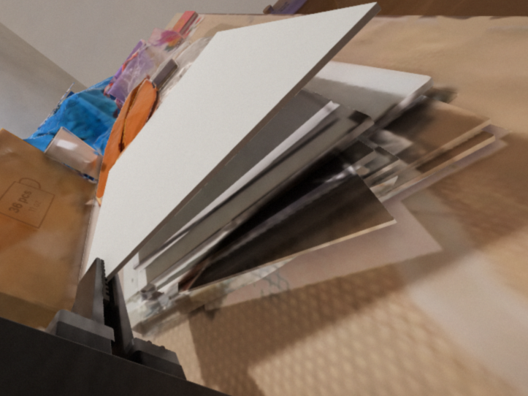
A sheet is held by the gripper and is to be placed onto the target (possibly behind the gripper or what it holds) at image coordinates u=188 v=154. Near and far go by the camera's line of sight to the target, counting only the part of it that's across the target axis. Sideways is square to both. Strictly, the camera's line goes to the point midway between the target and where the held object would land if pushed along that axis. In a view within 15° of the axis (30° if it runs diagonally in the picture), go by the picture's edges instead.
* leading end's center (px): x=167, y=138
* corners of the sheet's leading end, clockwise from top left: x=219, y=34, x=382, y=8, x=81, y=308, x=111, y=172
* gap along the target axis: 47.2 mm
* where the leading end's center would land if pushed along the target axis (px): x=202, y=165

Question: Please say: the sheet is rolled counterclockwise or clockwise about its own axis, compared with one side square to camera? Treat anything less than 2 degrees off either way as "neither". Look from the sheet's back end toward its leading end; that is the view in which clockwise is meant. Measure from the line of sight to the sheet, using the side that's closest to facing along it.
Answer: clockwise

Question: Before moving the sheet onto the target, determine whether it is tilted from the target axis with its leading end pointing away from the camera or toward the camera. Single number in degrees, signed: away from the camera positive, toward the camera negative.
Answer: -6

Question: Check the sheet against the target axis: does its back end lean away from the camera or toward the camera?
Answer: away

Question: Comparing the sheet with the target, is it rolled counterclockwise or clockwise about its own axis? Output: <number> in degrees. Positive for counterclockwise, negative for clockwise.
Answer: +1

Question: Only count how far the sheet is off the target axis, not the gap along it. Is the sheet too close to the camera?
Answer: Yes.
